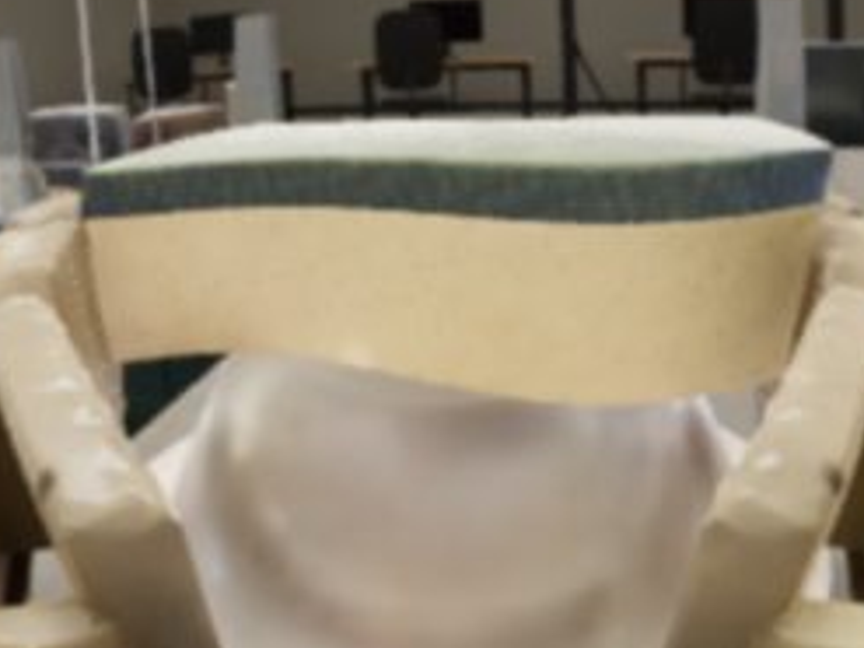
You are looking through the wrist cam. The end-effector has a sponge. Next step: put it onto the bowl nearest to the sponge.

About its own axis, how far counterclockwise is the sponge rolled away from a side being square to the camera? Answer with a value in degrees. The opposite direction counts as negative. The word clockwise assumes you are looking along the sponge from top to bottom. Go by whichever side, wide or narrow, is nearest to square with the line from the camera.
-15

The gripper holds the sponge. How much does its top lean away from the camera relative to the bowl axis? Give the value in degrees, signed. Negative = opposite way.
3

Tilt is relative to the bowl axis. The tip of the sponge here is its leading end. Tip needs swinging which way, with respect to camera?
Away from the camera.

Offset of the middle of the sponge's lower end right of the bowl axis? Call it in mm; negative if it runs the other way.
0

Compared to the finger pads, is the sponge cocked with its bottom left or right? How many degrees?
right, 1 degree

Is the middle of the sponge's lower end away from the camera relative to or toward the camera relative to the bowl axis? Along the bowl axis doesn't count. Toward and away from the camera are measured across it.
toward

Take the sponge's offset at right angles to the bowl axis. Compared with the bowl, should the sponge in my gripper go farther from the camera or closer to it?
It should go farther from the camera.
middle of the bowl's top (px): (452, 326)
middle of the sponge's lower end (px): (450, 313)
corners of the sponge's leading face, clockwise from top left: (69, 361), (281, 254), (731, 262), (780, 419)
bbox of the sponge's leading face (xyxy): [69, 254, 780, 419]
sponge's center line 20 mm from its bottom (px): (446, 197)
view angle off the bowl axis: 69 degrees
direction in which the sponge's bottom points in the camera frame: [0.06, 0.99, 0.12]
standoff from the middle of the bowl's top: 6 mm
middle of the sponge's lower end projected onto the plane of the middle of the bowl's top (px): (450, 344)
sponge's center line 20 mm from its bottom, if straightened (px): (447, 198)
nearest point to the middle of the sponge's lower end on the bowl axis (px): (452, 297)
